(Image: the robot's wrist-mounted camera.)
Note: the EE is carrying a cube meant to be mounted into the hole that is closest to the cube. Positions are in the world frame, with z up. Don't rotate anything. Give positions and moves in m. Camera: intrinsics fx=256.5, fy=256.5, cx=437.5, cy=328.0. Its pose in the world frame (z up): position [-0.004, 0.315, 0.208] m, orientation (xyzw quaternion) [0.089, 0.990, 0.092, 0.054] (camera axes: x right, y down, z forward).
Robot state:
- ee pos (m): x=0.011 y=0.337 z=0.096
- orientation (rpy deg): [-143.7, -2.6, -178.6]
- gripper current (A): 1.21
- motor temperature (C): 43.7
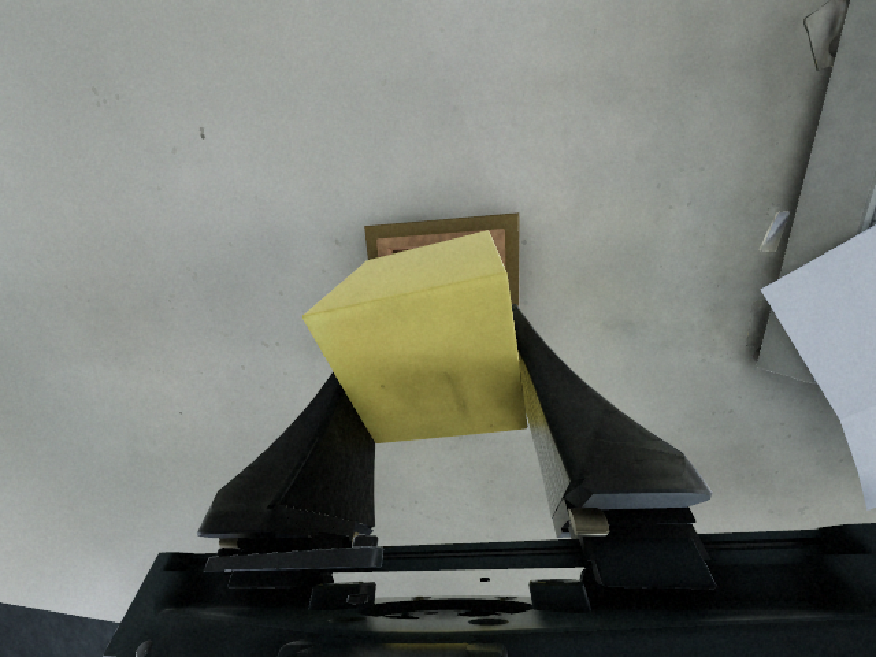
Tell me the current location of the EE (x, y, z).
x=0.011 y=0.337 z=0.096
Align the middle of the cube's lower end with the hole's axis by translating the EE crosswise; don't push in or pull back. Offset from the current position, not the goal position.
x=0.000 y=-0.001 z=0.000
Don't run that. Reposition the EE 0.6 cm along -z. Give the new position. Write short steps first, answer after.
Now at x=0.011 y=0.337 z=0.096
Move by x=0.000 y=0.000 z=-0.006
x: 0.011 + 0.000 = 0.011
y: 0.337 + 0.000 = 0.337
z: 0.096 - 0.006 = 0.090
Final answer: x=0.011 y=0.337 z=0.090
